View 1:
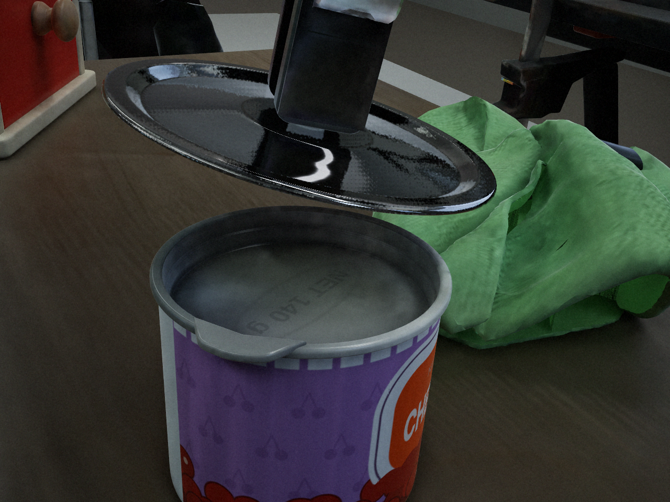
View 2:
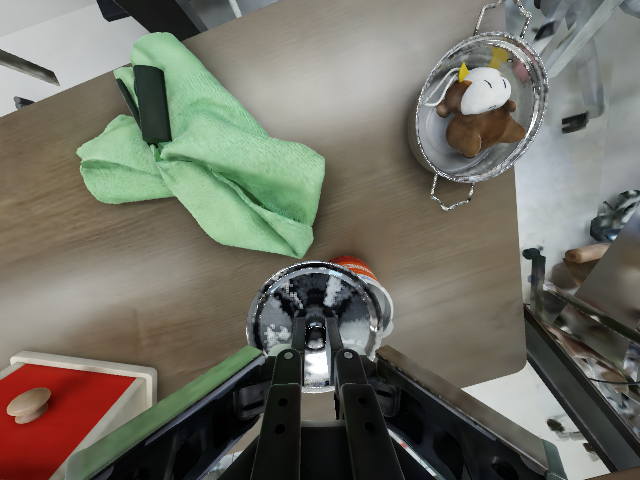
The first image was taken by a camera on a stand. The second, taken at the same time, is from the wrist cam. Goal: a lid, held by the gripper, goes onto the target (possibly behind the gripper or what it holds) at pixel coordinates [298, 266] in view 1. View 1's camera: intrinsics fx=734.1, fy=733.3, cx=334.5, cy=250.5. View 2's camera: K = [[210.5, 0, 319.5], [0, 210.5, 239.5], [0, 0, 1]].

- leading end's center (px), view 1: [305, 132]
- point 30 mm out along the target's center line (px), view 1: [304, 135]
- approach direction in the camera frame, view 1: [-0.06, 0.89, 0.46]
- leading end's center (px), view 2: [315, 327]
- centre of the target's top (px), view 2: [356, 316]
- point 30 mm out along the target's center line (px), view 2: [365, 344]
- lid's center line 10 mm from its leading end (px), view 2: [315, 334]
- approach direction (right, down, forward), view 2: [-0.04, -0.29, 0.96]
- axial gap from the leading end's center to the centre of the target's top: 19.4 mm
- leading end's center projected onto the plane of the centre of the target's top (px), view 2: [315, 310]
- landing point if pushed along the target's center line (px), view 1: [302, 203]
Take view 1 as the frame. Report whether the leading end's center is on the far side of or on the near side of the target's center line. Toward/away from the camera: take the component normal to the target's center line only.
far side
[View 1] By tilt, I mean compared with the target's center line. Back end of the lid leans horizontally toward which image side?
Right
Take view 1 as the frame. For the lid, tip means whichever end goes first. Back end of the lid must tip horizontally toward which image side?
Left
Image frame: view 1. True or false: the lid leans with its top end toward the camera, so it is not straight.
False
